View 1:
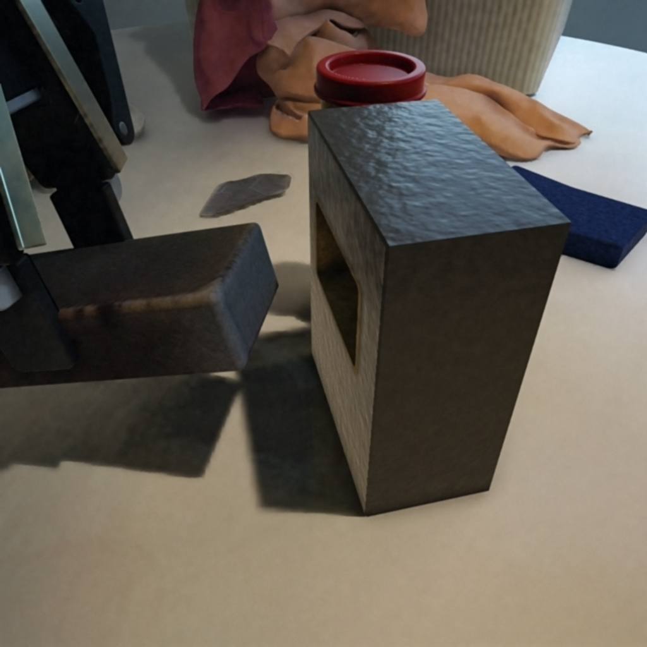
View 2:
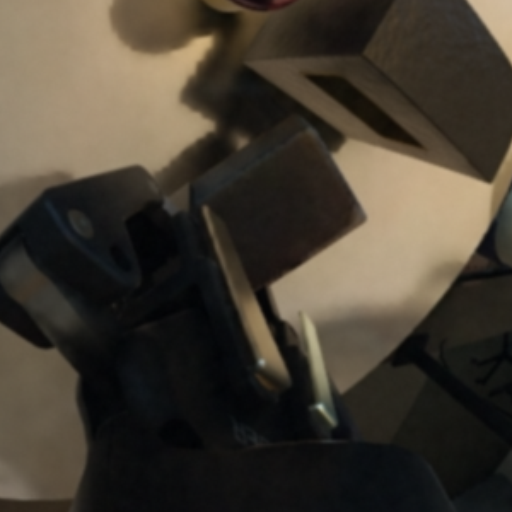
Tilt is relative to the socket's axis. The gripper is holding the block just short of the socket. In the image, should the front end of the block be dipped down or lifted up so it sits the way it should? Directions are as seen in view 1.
up
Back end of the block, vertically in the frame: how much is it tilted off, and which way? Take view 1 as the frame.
2°, up
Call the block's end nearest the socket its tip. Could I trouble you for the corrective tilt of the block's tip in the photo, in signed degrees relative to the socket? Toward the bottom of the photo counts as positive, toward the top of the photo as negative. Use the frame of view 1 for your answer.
-2°
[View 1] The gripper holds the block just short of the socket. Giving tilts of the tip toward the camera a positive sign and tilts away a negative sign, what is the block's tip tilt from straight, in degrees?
+26°
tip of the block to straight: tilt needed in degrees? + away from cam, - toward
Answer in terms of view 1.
+26°
